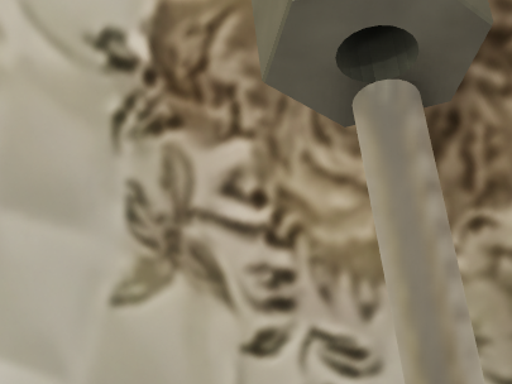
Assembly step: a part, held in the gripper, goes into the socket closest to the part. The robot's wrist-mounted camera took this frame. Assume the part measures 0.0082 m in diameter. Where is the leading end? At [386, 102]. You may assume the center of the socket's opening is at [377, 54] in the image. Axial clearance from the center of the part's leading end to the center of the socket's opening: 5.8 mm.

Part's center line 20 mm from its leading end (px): [415, 242]
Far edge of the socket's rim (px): [382, 81]
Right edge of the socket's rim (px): [419, 46]
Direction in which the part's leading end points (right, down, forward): [-0.18, -0.87, 0.45]
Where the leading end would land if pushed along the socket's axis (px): [379, 64]
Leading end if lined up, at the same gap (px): [384, 92]
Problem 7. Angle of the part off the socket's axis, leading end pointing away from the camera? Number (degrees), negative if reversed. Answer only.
0.2
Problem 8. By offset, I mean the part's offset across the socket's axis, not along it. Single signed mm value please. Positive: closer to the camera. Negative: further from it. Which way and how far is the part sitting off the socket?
-1.8
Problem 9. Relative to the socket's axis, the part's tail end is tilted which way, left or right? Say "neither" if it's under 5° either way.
neither
